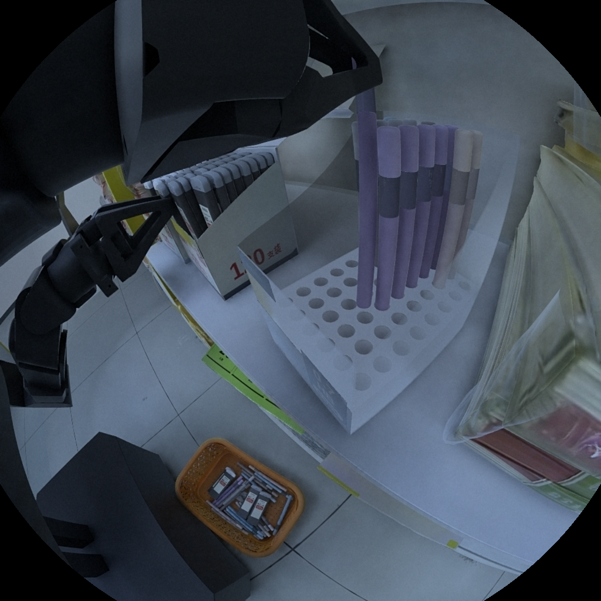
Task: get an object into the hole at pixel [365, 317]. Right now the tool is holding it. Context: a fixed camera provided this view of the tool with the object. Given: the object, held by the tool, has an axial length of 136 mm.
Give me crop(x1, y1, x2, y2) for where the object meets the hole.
crop(310, 240, 410, 340)
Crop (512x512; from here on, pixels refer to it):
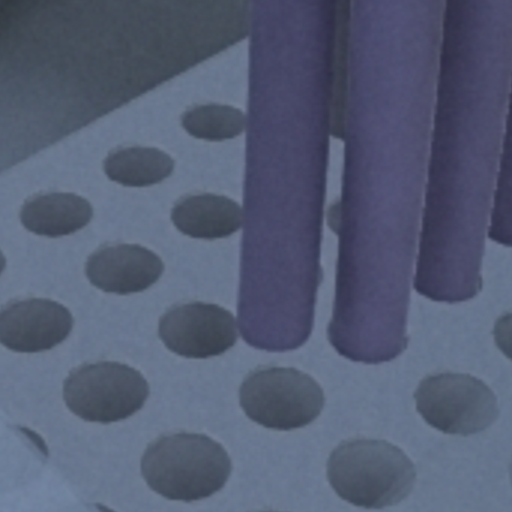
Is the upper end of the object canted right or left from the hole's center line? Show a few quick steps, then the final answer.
Bottom at (273, 335)
30 mm back along its center line: (291, 74)
If it were straight, that would be at (278, 113)
The difference has a component of 12.4 px right
At about 10.4 px/mm, that's 12.4 / 10.4 = 1.2 mm
Its upper end leans asin(1.2 / 30) = 2° that way, so its bottom points left
Answer: Right
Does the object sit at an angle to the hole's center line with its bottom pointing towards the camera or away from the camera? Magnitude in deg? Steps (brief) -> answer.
If it were straight, the object would be seen about 43° from end-on
It's seen about 58° from end-on
Its upper end leans 58 - 43 = 15° away from the camera, so its bottom points towards the camera
Answer: 15° towards
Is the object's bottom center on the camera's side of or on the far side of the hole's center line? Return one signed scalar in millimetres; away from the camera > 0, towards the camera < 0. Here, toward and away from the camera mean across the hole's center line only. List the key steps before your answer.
Bottom at (273, 335), hole at (282, 394)
Gap along the axis ≈ 3.3 mm
Pushed straight in, it lands at (272, 356)
Its miss has a component of 38.4 px away from the camera
Scale that way ≈ 6.92 px/mm
Offset = 38.4 / 6.92 = 5.5 mm
Answer: +5.5
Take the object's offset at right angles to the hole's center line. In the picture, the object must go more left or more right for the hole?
More right
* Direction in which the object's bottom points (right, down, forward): [0.06, 0.85, 0.52]
